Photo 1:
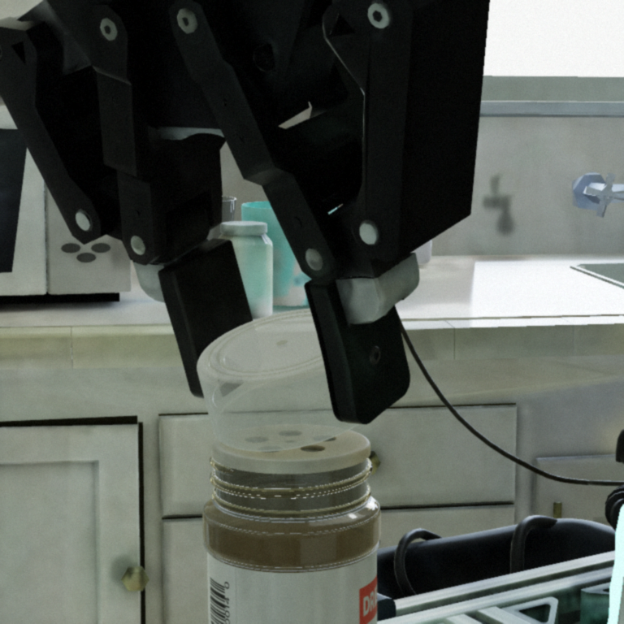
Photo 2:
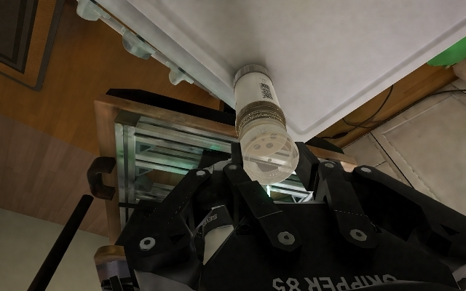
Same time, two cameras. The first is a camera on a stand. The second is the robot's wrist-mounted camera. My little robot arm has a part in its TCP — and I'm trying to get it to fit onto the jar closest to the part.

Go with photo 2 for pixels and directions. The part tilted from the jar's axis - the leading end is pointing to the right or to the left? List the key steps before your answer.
Leading end at (265, 149)
10 mm back along its center line: (267, 155)
If it were straight, that would be at (267, 158)
The difference has a component of 1.1 px to the right
At about 1.32 px/mm, that's 1.1 / 1.32 = 0.8 mm
Its back end leans asin(0.8 / 10) = 5° that way, so its leading end points to the left
Final answer: left

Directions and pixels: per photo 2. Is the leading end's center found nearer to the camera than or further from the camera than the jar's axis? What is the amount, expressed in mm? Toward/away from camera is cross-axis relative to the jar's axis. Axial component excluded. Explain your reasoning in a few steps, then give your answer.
Photo 2: leading end at (265, 149), jar at (263, 140)
Photo 1: leading end at (298, 408), jar at (290, 440)
Let g be the gap along the axis, d the offset away from photo 2's camera, and s the offset to the right in photo 2
s ≈ 0.1 mm
In photo 2 it looks 8.1 mm out along the axis: 0.67 g + 0.75 d = 8.1
In photo 1 it looks 8.1 mm out along the axis: 0.97 g + 0.21 d + 0.11 s = 8.1
Solving: g = 7.4 mm, d = 4.2 mm
Final answer: further, 4.2 mm

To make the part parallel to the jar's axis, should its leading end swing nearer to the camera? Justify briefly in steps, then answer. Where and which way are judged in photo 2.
If it were straight, the part would be seen about 44° from end-on
It's seen about 28° from end-on
Its back end leans 44 - 28 = 16° nearer to the camera, so its leading end points further from the camera
Final answer: yes
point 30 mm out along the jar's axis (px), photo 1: (289, 321)
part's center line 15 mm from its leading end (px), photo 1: (284, 354)
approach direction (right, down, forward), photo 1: [0.01, 0.99, 0.14]
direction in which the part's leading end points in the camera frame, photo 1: [0.21, 0.91, 0.35]
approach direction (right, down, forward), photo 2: [-0.03, -0.67, 0.74]
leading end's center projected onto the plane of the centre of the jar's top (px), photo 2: (264, 143)
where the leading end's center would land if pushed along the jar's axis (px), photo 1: (298, 437)

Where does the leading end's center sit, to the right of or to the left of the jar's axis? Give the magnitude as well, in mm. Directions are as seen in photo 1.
right, 1.9 mm

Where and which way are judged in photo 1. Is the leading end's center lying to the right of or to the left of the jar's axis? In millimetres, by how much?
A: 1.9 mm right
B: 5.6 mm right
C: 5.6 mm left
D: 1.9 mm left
A
